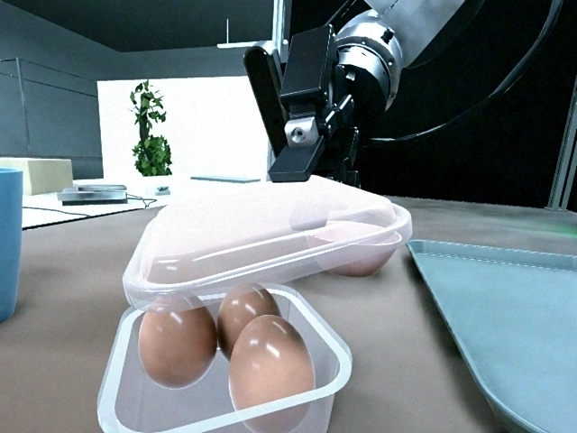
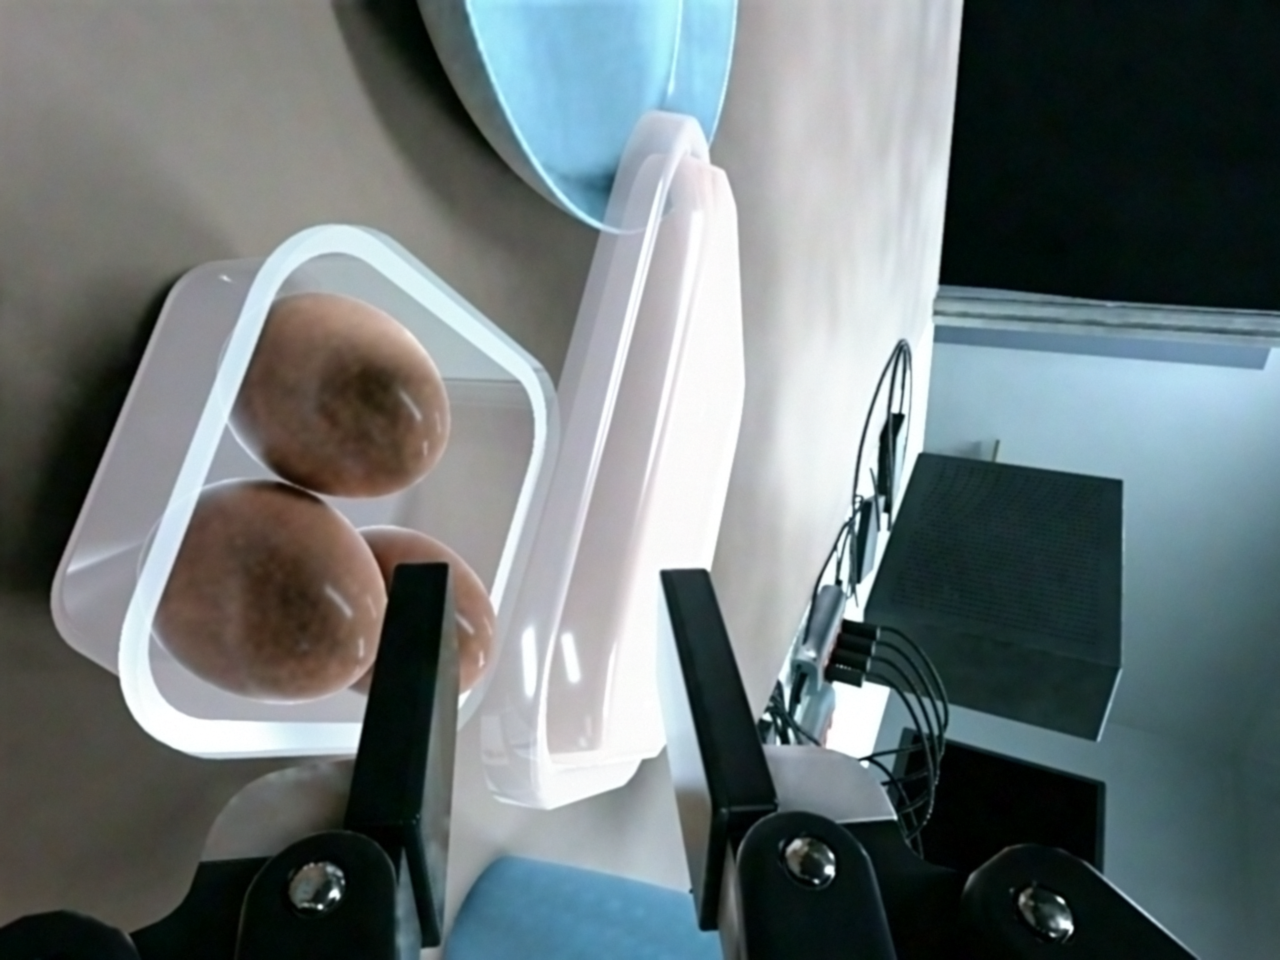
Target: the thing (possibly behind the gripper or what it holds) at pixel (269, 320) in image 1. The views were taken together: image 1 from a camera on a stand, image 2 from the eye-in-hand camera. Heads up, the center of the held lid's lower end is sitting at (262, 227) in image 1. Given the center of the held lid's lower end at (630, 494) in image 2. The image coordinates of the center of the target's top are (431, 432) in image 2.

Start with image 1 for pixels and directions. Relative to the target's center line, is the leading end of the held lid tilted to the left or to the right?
Right
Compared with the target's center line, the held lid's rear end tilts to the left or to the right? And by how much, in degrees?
Left, 11 degrees
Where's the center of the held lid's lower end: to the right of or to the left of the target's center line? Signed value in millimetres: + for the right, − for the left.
-4.6
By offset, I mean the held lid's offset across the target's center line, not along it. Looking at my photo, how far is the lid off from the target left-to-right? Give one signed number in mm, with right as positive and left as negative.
-4.6 mm
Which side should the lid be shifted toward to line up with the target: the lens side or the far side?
the lens side
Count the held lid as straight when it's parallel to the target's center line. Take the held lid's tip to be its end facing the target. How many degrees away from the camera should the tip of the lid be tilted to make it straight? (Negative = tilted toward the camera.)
-7°
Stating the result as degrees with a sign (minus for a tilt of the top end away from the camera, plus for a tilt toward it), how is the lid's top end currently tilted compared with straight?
+7°
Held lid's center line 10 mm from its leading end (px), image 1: (259, 206)
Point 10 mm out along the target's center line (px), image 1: (270, 300)
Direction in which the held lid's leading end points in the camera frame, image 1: [0.14, 0.94, 0.31]
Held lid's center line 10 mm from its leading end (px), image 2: (685, 504)
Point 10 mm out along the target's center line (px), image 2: (471, 439)
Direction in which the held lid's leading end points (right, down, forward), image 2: [-0.97, -0.17, 0.20]
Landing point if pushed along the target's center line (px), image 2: (434, 458)
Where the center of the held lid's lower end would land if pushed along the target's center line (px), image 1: (259, 316)
